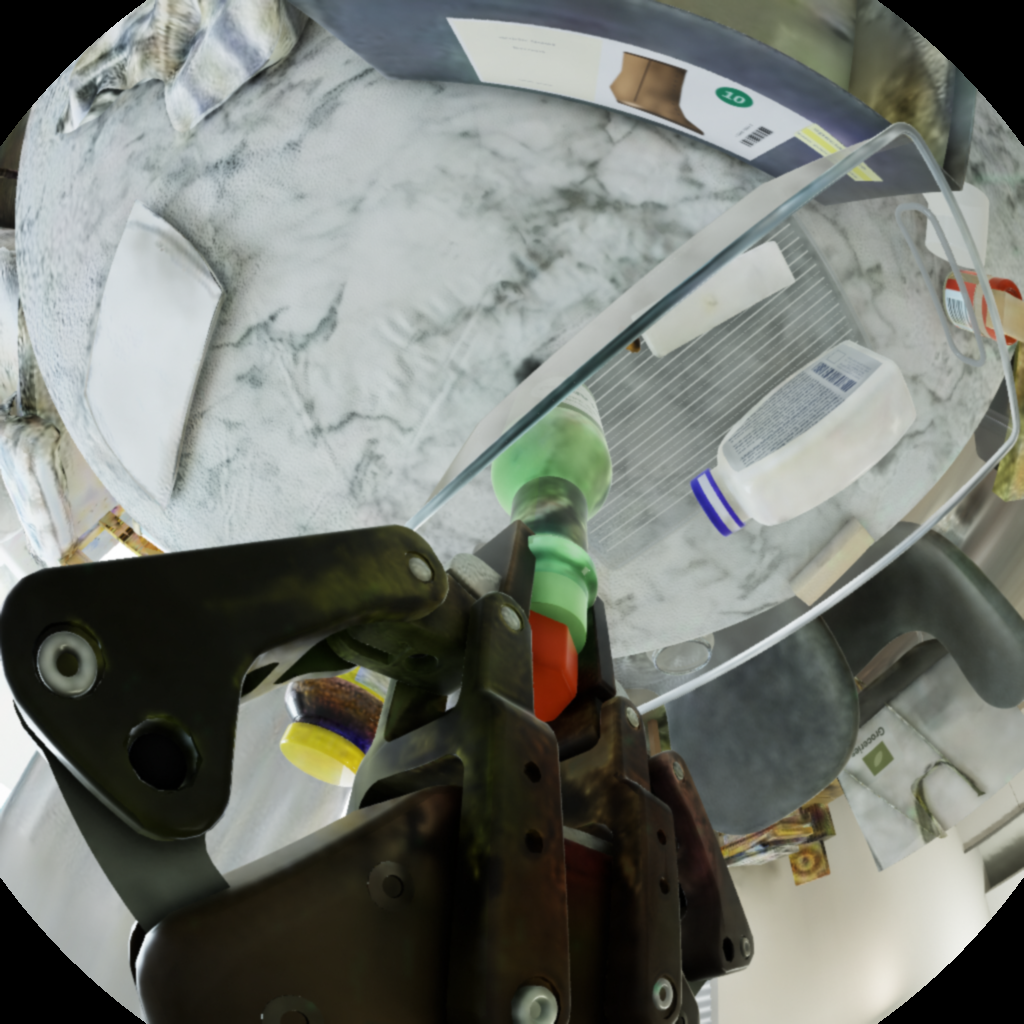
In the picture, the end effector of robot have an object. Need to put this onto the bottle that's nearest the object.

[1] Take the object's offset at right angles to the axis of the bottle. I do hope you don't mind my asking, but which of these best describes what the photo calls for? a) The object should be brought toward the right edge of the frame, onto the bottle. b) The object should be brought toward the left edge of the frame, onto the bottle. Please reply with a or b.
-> a
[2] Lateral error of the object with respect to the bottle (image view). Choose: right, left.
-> Left
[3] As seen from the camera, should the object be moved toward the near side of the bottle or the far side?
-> near
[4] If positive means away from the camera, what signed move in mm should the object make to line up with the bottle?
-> -3 mm
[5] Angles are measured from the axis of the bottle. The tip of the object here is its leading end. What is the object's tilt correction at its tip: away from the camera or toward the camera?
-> The tip needs 4° toward the camera.
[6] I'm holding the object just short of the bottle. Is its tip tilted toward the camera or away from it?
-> Away from the camera.
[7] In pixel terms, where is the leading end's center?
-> (524, 651)
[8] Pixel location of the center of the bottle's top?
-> (538, 637)
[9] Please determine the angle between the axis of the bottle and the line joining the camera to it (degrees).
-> 46°
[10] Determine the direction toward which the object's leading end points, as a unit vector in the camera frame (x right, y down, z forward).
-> [0.11, -0.43, 0.89]
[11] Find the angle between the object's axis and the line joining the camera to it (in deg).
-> 44°
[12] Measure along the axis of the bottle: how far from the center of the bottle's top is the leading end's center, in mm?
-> 1 mm
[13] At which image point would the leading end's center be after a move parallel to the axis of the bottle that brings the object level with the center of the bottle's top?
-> (525, 646)
